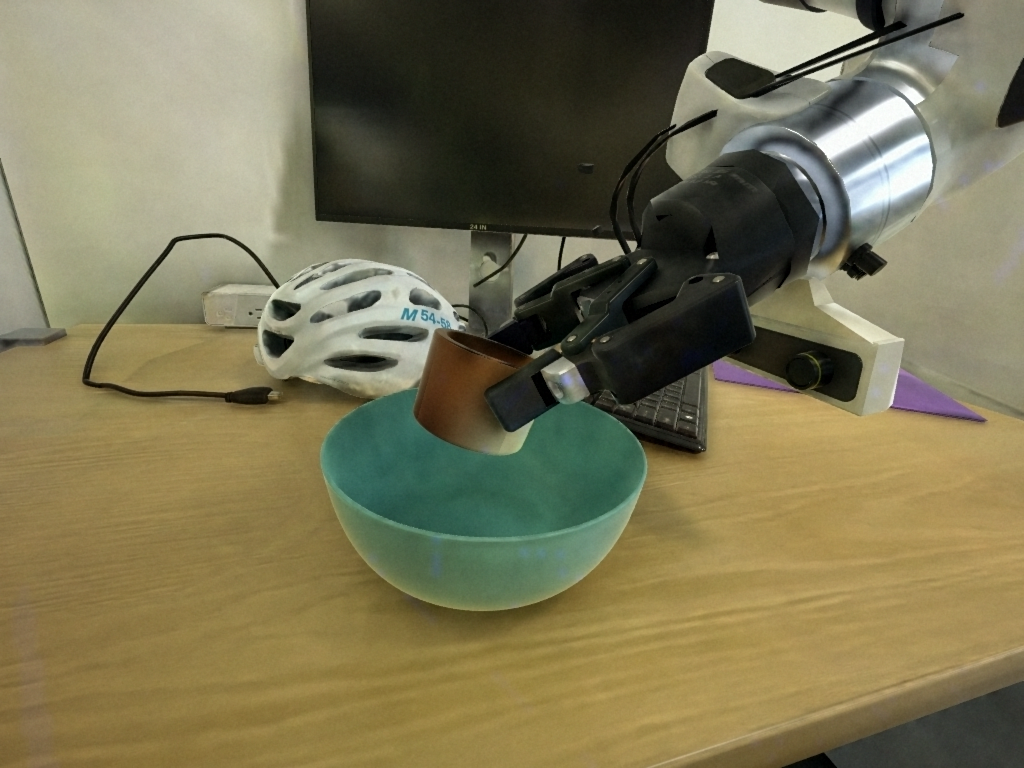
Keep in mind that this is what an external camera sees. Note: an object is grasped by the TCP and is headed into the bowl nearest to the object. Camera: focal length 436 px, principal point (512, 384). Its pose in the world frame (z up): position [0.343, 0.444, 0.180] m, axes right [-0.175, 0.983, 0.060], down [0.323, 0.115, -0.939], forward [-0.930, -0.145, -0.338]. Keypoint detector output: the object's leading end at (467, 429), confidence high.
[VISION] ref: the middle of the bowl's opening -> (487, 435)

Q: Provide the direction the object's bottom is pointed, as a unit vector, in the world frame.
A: [0.17, -0.26, -0.95]
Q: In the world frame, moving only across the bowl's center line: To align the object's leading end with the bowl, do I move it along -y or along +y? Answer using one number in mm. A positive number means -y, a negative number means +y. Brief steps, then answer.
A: Move right ≈ 11.0 mm, along [-0.23, 0.97, 0.00]
Move farther from the camera ≈ 12.4 mm, along [-0.97, -0.23, 0.00]
y: 11.0 × 0.97 + 12.4 × -0.23 = 7.8 mm
Answer: -7.8
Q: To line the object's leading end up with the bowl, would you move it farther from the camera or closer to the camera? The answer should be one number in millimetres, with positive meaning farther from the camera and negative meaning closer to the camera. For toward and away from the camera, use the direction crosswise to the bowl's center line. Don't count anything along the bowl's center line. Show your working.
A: Bottom at (467, 429), bowl at (487, 435)
Gap along the axis ≈ 9.3 mm
Pushed straight in, it lands at (466, 445)
Its miss has a component of 10.7 px closer to the camera
Scale that way ≈ 0.86 px/mm
Offset = 10.7 / 0.86 = 12.4 mm
Answer: +12.4
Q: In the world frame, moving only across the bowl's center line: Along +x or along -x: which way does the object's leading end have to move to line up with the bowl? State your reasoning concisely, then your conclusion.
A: Move right ≈ 11.0 mm, along [-0.23, 0.97, 0.00]
Move farther from the camera ≈ 12.4 mm, along [-0.97, -0.23, 0.00]
x: 11.0 × -0.23 + 12.4 × -0.97 = -14.6 mm
Answer: -x
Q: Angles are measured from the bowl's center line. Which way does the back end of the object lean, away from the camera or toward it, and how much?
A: Away from the camera, 6 degrees.
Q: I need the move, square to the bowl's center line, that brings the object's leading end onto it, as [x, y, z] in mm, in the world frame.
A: [-14.6, 7.8, 0.0]
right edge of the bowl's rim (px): (636, 439)
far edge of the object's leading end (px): (467, 412)
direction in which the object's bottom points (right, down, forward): [-0.34, 0.92, 0.20]
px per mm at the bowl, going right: 1.8
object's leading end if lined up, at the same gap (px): (488, 419)
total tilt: 18 deg
